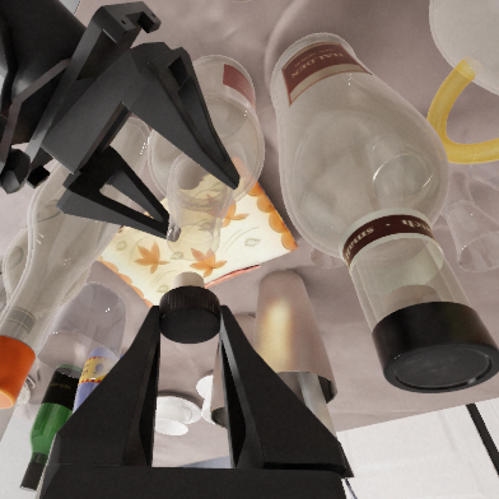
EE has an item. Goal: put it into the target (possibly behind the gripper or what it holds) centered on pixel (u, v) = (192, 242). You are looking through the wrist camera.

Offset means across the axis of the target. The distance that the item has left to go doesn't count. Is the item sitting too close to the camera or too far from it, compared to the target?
Too close
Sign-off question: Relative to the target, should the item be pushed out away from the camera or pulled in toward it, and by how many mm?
Out away from the camera, 3.0 mm
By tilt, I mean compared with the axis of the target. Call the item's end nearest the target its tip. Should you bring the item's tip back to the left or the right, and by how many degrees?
The right, 7°
